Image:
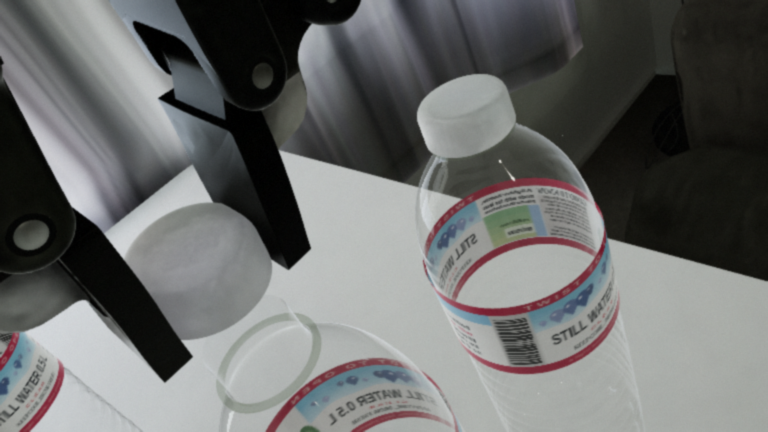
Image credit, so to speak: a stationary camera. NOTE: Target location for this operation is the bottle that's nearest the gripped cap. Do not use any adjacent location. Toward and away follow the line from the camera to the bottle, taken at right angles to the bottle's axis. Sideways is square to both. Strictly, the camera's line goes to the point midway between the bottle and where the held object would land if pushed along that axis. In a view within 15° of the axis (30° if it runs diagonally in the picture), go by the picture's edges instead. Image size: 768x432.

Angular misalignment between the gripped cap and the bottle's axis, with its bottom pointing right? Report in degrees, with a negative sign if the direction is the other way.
-6

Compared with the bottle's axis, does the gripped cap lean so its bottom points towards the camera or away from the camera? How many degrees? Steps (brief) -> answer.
If it were straight, the gripped cap would be seen about 58° from end-on
It's seen about 46° from end-on
Its top leans 58 - 46 = 12° towards the camera, so its bottom points away from the camera
Answer: 12° away

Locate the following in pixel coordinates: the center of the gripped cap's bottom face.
(207, 283)

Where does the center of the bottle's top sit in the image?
(245, 332)

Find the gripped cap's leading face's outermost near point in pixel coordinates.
(239, 323)

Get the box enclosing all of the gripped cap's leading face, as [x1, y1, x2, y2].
[142, 234, 272, 341]

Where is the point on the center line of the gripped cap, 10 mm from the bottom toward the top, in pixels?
(189, 253)

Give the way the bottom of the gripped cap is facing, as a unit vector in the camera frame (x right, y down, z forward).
[0.16, 0.70, 0.70]

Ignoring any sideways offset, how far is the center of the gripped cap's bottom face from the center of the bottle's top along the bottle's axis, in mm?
16.6 mm

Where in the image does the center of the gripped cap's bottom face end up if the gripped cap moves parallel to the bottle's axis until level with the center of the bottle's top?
(247, 331)

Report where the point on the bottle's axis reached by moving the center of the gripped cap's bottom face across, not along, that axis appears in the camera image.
(205, 285)
